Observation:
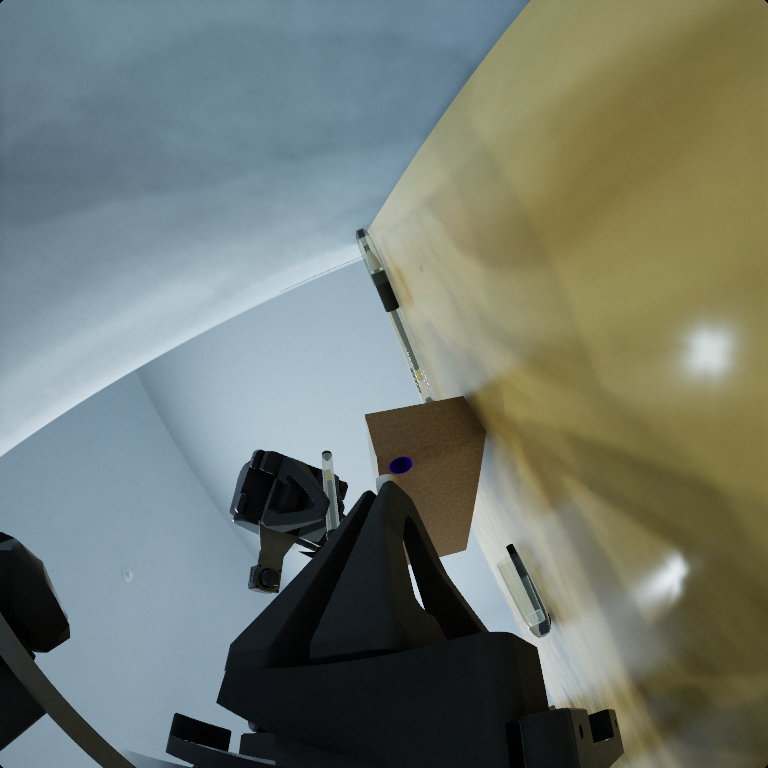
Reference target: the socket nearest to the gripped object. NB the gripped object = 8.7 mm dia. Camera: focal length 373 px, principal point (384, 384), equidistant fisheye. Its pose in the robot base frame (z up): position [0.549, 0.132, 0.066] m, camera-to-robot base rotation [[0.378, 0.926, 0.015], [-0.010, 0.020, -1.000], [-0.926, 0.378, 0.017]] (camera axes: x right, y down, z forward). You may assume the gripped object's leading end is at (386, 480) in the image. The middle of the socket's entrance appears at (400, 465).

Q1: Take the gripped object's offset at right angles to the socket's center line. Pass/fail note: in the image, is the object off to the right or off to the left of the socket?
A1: Off to the left

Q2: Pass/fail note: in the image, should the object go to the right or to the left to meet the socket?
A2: To the right

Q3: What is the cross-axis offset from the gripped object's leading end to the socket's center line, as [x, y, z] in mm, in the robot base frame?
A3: [0.0, 0.0, -7.1]

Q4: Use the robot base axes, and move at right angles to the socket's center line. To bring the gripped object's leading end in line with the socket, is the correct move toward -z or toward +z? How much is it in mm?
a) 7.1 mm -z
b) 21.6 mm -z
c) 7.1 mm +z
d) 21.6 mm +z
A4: a

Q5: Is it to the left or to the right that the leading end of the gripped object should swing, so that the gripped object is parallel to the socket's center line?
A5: Left

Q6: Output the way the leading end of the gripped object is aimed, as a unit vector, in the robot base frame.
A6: [-0.59, -0.78, -0.20]

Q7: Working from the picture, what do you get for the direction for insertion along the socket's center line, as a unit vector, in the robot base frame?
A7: [-0.57, -0.82, 0.00]

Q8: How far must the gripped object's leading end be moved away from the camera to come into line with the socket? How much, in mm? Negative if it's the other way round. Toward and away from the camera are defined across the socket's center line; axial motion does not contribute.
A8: -0.7

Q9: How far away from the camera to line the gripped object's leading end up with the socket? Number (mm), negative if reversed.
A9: -0.7
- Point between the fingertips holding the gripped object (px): (387, 495)
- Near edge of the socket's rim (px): (398, 457)
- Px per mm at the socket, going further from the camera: 1.7
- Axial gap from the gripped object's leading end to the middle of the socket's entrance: 4.8 mm
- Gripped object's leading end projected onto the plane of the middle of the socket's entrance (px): (384, 472)
